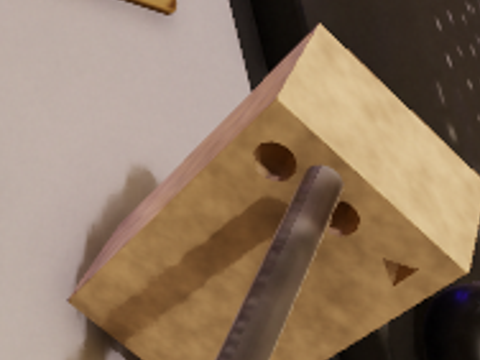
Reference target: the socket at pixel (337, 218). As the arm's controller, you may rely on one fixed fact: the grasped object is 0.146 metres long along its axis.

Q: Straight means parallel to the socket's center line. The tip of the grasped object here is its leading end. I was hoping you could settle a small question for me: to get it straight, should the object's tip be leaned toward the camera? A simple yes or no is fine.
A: No
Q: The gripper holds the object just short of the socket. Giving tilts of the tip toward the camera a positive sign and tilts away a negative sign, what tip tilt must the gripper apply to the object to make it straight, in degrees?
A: -8.1°
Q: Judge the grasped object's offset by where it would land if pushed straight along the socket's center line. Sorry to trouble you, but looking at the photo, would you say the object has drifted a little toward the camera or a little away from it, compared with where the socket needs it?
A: toward
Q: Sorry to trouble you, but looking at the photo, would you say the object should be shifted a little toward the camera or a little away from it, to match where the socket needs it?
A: away
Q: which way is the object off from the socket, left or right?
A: left
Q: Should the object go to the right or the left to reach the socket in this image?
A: The right
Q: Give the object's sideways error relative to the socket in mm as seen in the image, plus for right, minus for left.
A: -5 mm
